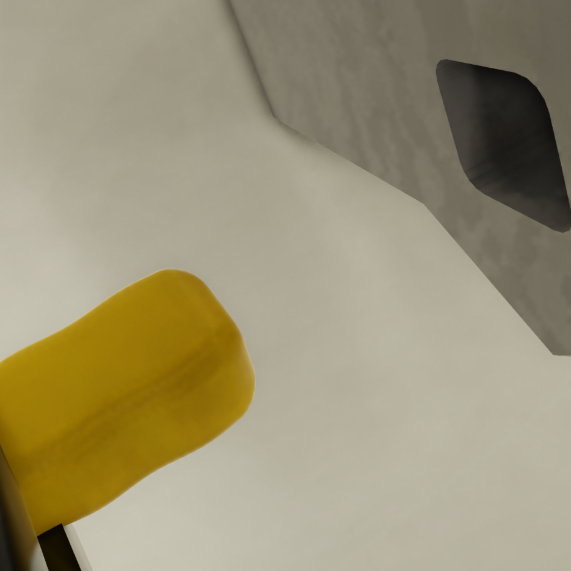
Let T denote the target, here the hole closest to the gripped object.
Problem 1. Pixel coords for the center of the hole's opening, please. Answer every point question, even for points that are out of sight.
(499, 142)
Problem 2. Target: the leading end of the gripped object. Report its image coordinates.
(230, 323)
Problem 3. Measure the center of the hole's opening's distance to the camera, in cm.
7.6 cm
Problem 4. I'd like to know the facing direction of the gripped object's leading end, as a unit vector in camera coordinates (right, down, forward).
[0.86, -0.50, 0.11]
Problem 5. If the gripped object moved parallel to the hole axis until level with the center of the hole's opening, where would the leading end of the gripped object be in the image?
(519, 173)
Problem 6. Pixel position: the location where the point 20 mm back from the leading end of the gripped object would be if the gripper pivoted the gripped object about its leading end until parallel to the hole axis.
(28, 428)
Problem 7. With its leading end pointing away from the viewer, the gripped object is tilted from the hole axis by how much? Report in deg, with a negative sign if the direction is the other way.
4
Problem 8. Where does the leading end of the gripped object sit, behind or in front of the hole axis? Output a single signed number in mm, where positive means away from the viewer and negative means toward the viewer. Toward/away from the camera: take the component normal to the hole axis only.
-0.4
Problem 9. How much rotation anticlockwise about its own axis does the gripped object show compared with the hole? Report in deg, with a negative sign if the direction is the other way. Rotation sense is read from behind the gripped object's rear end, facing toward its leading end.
-21
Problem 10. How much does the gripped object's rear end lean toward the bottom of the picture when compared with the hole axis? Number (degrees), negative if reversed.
3
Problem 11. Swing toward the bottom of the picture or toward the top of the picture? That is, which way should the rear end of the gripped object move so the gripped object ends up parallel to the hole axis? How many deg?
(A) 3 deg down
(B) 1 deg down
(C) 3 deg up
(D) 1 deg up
C
